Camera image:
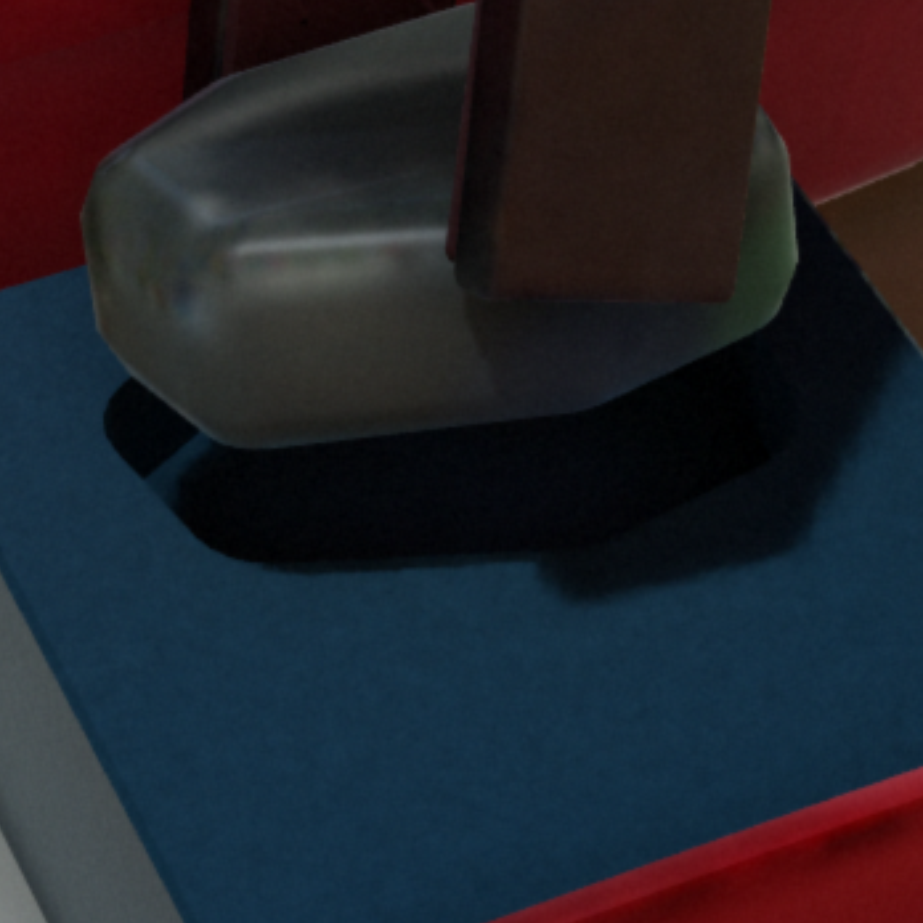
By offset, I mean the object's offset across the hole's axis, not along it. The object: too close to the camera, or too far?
Too close
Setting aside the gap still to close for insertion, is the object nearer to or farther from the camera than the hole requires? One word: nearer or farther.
nearer
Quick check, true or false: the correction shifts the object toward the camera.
False
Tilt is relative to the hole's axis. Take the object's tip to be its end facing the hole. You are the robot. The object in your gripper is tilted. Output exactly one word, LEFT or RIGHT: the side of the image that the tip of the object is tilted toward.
RIGHT
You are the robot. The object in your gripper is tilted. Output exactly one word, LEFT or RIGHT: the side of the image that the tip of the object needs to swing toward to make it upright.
LEFT
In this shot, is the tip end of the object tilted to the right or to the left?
It's tilted to the right.
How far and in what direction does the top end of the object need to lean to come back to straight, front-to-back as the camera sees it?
10.4° toward the camera
